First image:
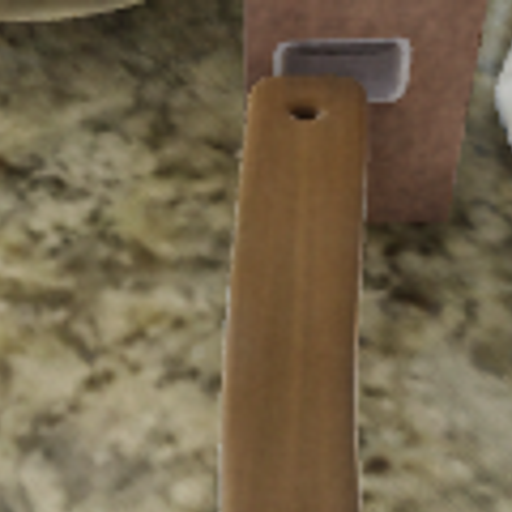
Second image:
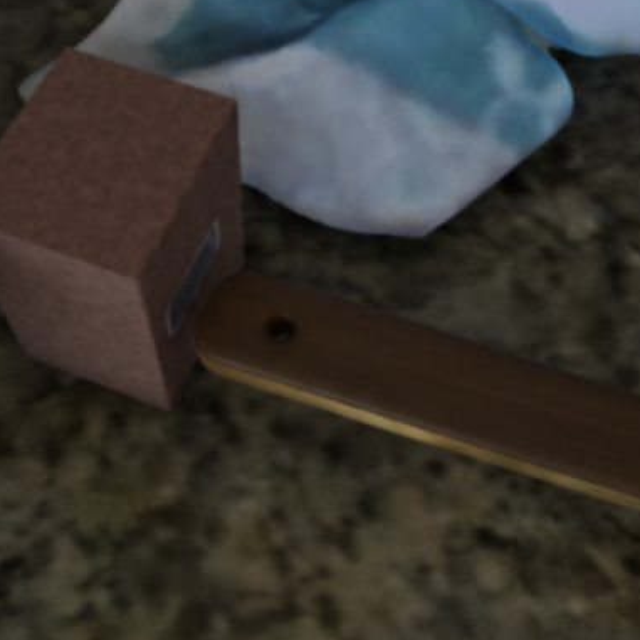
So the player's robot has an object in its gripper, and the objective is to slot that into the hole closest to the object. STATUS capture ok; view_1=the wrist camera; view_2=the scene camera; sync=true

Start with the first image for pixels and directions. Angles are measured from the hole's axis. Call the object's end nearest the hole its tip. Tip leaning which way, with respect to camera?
Away from the camera.

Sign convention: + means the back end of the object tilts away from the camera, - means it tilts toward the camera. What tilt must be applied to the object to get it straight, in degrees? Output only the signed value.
+6

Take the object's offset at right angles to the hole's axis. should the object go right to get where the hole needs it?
yes

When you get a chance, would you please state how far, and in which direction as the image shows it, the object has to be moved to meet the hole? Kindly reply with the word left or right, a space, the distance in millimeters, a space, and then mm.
right 7 mm
